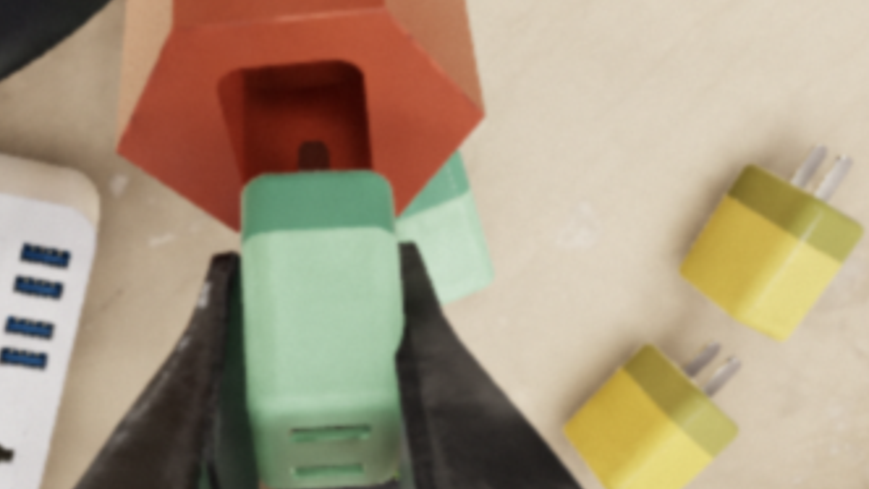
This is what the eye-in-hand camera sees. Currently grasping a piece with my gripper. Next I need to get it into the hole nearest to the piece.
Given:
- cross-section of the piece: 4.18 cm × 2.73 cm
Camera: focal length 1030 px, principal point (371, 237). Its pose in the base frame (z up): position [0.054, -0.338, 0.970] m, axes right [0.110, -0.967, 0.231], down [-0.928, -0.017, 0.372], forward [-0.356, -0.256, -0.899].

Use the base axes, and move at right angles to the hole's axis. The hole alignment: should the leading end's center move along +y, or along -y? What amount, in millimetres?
3 mm +y
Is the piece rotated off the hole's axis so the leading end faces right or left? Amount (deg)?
0°
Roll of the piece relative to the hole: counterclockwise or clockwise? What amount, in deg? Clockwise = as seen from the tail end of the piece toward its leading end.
6° clockwise
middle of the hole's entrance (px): (300, 136)
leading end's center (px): (312, 161)
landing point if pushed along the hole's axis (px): (311, 146)
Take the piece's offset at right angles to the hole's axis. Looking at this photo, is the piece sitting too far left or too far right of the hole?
It's sitting too far right.
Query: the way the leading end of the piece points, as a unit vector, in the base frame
[0.59, -0.05, -0.81]
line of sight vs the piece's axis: 53°
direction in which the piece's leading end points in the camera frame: [-0.08, -0.84, 0.53]
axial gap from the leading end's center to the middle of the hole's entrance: 4 mm
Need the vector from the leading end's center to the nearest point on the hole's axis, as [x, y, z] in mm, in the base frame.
[2.5, 2.9, 1.5]
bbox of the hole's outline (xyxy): [210, 56, 375, 203]
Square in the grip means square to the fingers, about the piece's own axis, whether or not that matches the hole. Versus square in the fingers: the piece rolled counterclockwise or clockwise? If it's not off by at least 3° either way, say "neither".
clockwise
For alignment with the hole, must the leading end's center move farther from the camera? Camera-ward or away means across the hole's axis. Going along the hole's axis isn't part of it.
no
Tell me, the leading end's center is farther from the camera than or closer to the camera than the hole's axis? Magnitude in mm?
3 mm farther
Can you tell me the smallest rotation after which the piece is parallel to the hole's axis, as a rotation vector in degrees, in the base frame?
[0, 1, 0]
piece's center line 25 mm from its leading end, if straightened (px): (318, 266)
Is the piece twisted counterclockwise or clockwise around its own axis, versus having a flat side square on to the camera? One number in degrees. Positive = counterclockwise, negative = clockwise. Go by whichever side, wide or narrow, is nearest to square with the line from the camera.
-2
